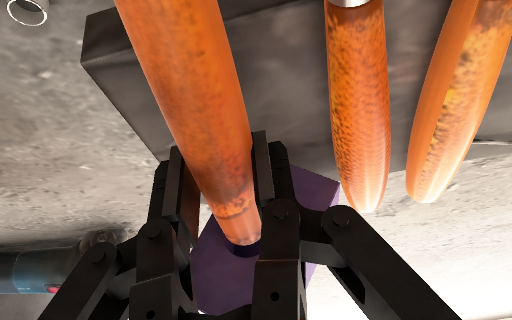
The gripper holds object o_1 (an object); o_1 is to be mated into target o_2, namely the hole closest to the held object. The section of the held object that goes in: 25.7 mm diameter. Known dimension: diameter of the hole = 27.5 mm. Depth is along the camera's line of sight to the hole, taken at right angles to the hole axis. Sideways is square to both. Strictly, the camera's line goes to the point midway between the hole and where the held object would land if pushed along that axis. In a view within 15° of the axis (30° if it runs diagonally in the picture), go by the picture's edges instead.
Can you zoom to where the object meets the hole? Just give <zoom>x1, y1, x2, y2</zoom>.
<zoom>140, 90, 360, 310</zoom>
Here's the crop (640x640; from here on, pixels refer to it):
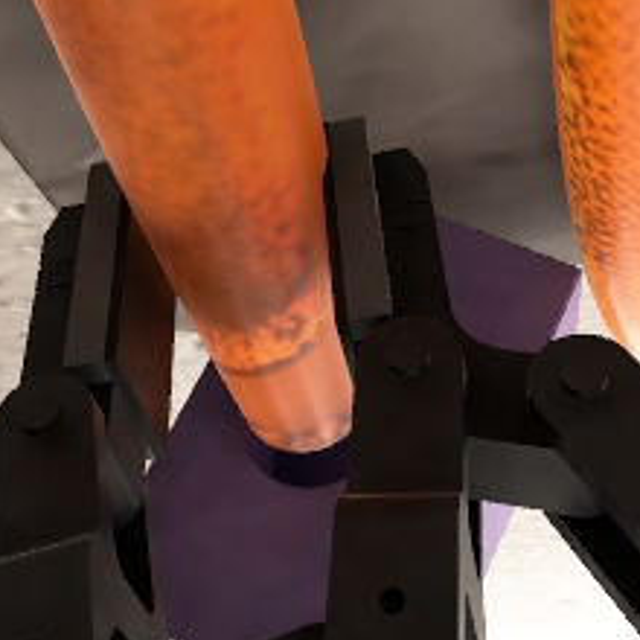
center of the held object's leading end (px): (307, 397)
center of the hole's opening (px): (311, 410)
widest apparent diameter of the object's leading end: 127 px
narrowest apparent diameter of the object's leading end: 110 px
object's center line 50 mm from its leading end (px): (249, 232)
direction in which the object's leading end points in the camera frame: [0.15, 0.60, 0.78]
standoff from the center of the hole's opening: 2 mm
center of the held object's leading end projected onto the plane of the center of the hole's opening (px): (308, 400)
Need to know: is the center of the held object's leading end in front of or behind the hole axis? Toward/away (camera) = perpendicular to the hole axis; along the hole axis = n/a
behind
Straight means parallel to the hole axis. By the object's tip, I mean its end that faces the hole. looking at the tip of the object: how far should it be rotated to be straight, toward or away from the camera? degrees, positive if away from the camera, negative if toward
+9°
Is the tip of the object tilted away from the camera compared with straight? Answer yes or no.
no
